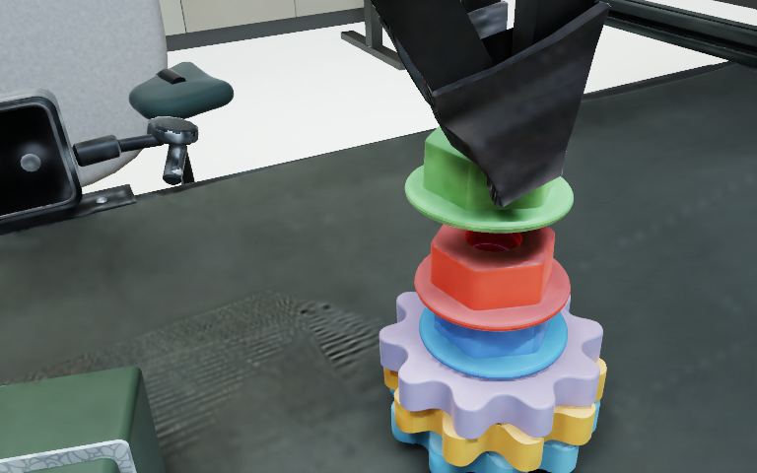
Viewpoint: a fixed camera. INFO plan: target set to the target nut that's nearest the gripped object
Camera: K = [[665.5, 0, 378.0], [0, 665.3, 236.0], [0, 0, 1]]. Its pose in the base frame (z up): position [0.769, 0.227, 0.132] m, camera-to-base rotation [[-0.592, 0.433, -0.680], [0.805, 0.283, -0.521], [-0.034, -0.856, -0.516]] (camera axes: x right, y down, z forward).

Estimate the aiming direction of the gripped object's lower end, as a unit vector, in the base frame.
[0.05, -0.01, -1.00]

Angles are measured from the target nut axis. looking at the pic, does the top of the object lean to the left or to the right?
right

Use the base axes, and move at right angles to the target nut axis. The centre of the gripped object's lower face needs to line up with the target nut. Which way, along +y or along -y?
+y

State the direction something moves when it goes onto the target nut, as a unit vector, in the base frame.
[0.00, 0.00, -1.00]

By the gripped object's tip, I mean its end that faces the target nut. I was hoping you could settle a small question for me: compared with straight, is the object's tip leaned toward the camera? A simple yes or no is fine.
Yes

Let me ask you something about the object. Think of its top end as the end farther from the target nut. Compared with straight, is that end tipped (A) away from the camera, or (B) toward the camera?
A
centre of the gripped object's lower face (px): (487, 195)
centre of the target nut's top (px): (493, 235)
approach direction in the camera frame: [0.03, 0.86, 0.52]
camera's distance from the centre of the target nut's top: 14.7 cm
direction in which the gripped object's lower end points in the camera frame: [0.00, 0.87, 0.49]
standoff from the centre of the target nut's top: 9.8 mm
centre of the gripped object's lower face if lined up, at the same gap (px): (496, 195)
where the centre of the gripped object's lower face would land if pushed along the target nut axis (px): (485, 235)
